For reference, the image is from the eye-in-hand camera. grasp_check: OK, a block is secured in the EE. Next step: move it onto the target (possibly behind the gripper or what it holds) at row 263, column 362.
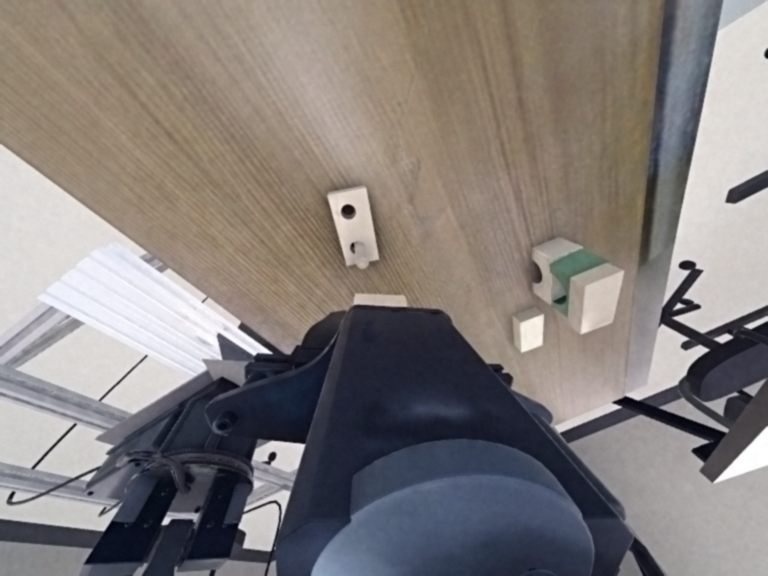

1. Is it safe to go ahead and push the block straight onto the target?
No. Tilt the block's tail end 6 degrees right and 4 degrees to the far side, pivoting on its leading end. Move the block 5 mm left and 18 mm to the near side. Then push it straight on.
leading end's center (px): (379,314)
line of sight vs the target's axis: 25 degrees
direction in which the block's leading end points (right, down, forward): [-0.04, -0.47, 0.88]
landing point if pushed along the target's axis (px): (372,283)
